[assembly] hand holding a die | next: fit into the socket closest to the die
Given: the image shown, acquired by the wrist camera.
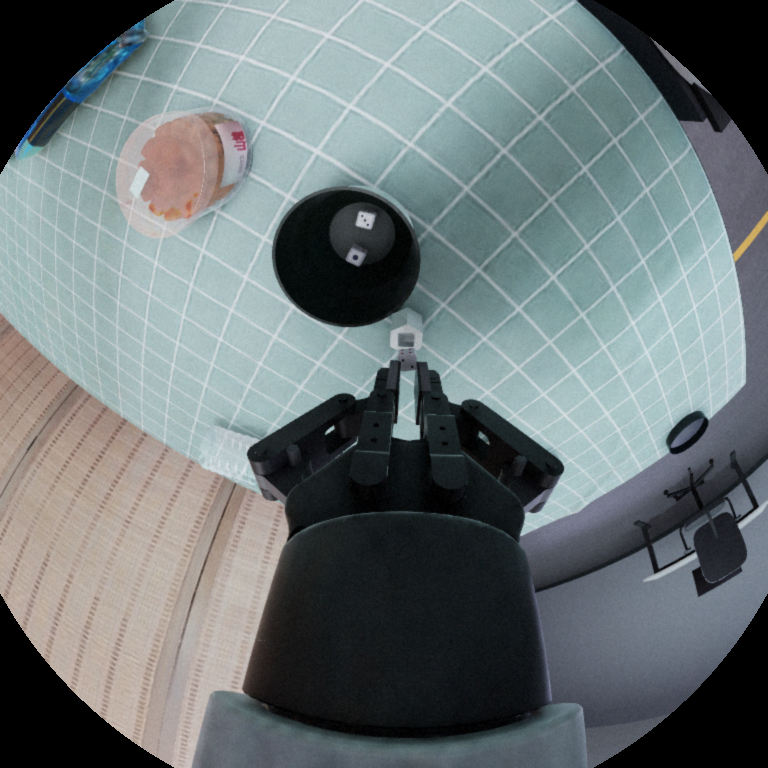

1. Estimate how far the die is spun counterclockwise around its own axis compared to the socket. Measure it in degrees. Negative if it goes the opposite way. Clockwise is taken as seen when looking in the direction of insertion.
+12
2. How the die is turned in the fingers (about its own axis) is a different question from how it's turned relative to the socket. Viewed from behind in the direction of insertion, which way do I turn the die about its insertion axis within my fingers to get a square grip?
Clockwise
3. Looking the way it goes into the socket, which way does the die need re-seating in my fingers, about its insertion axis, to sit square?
Clockwise
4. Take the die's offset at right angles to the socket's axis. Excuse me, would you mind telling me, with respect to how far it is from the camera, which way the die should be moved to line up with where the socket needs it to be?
Farther from the camera
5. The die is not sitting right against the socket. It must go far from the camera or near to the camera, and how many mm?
Far from the camera, by 6.3 mm.
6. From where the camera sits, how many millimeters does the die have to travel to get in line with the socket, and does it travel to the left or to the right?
1.3 mm, to the left
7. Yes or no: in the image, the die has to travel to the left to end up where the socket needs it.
Yes
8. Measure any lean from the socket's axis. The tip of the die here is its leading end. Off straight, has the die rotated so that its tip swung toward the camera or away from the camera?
Away from the camera
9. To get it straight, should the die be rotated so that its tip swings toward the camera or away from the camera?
Toward the camera
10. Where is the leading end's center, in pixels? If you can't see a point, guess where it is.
(407, 355)
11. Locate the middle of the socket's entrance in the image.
(406, 340)
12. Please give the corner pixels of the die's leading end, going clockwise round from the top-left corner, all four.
(397, 348), (415, 346), (417, 362), (400, 364)
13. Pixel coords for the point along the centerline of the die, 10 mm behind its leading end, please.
(407, 362)
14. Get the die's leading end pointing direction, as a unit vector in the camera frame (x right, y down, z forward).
[0.07, -0.51, 0.86]
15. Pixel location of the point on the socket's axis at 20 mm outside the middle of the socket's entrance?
(405, 355)
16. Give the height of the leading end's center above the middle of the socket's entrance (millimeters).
28.6 mm
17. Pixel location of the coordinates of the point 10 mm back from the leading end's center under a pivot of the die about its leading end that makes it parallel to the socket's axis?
(407, 364)
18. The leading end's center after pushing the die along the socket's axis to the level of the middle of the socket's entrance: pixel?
(408, 332)
